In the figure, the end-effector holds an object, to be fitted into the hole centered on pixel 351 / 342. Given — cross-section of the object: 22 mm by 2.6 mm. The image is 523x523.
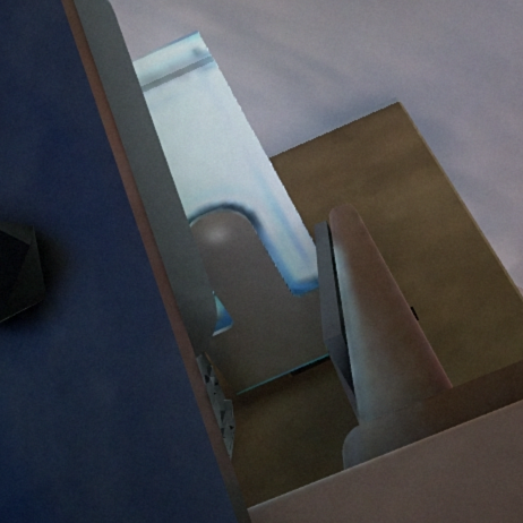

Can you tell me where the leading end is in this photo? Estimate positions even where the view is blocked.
(300, 363)
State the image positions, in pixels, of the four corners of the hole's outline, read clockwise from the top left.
(285, 363), (412, 306), (419, 319), (288, 378)
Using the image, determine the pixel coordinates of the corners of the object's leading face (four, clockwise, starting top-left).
(236, 384), (361, 330), (366, 342), (239, 397)
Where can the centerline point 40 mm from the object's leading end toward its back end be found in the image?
(198, 203)
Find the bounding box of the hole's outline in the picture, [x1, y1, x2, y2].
[285, 306, 419, 378]
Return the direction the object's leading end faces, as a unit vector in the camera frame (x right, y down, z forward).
[0.33, 0.68, 0.65]
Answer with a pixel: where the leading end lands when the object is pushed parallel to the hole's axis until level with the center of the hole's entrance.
(307, 377)
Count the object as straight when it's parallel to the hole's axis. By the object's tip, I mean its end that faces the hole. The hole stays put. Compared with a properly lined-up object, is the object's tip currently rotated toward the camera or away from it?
The tip is rotated 12.6° away from the camera.
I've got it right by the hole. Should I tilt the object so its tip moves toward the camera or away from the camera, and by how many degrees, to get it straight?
Tip toward the camera, 12.6°
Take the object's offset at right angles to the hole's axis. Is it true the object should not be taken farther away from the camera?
No
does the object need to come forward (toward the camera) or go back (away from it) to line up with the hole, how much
back, 2 mm
